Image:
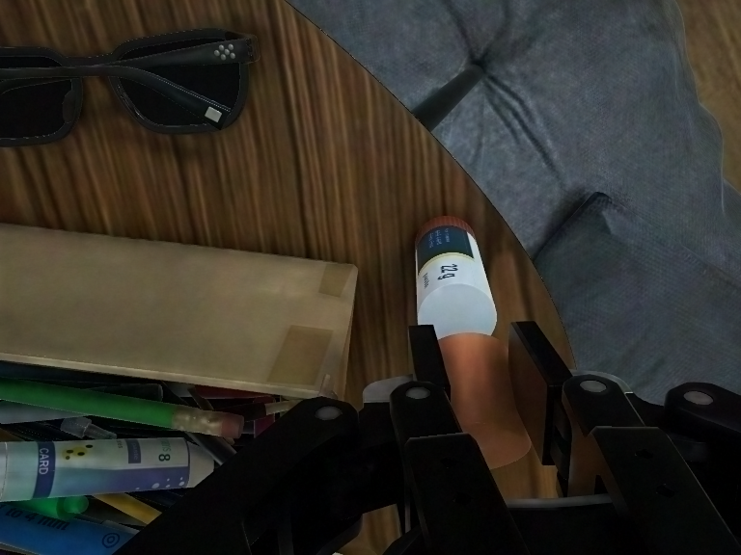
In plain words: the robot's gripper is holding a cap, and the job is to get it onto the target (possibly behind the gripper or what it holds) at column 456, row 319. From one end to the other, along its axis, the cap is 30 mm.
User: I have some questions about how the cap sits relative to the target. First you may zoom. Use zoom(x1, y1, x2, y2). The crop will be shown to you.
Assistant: zoom(320, 220, 600, 500)
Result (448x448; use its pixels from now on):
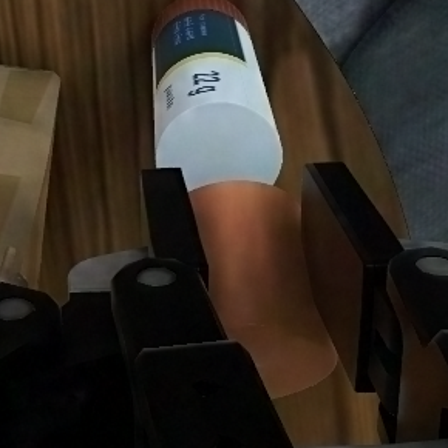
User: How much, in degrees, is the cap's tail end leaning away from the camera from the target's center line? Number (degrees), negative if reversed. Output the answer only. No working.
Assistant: 22
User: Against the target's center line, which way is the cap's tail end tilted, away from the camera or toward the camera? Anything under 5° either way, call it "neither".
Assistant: Away
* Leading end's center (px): (228, 226)
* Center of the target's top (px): (218, 159)
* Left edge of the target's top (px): (155, 167)
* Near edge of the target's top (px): (209, 102)
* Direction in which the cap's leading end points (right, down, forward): [-0.03, -0.71, 0.71]
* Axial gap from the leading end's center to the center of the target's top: 26.7 mm
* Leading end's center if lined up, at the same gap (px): (228, 224)
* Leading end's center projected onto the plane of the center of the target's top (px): (218, 160)
